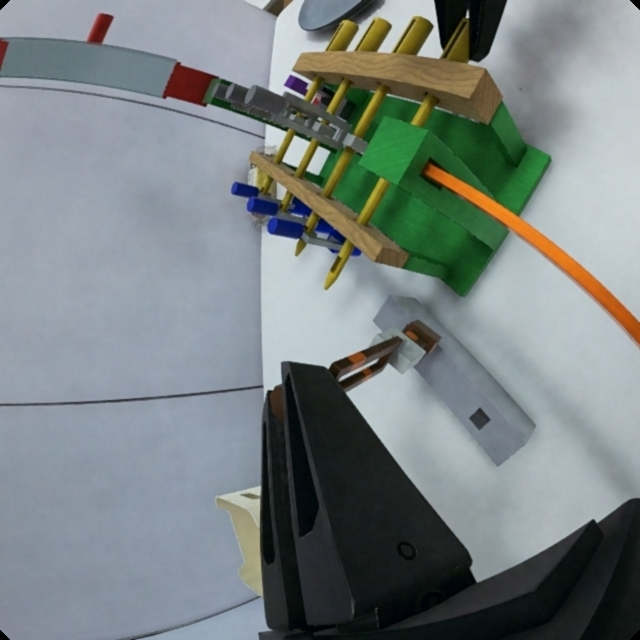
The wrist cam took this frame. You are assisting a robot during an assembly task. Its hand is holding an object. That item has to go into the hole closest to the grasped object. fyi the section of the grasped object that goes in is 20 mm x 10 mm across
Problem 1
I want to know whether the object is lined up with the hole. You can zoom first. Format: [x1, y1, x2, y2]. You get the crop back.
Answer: [310, 210, 510, 410]
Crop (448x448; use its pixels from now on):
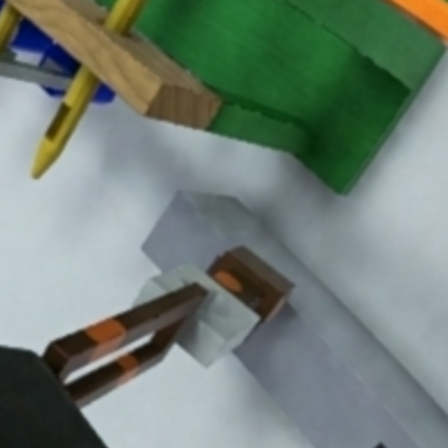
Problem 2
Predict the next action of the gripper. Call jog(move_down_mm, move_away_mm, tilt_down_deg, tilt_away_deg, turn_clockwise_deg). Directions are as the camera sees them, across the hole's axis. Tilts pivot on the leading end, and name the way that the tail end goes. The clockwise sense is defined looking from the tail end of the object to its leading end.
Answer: jog(5.5, 16.8, -8, 10, 4)
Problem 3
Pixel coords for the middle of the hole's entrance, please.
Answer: (230, 299)
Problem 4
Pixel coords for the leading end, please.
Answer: (260, 278)
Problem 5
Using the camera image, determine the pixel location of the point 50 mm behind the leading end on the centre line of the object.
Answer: (194, 313)
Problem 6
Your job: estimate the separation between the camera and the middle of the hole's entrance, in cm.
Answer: 22.0 cm
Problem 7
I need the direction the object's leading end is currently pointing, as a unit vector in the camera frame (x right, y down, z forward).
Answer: [0.60, -0.12, 0.79]
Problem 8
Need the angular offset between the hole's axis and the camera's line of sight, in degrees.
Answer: 31°
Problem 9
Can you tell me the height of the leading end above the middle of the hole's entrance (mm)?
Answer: 10.0 mm
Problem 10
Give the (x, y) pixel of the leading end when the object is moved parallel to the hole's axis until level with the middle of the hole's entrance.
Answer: (275, 277)
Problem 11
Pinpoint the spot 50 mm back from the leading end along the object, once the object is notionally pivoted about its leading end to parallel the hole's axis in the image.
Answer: (158, 284)
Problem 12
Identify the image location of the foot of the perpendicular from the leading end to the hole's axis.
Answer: (213, 301)
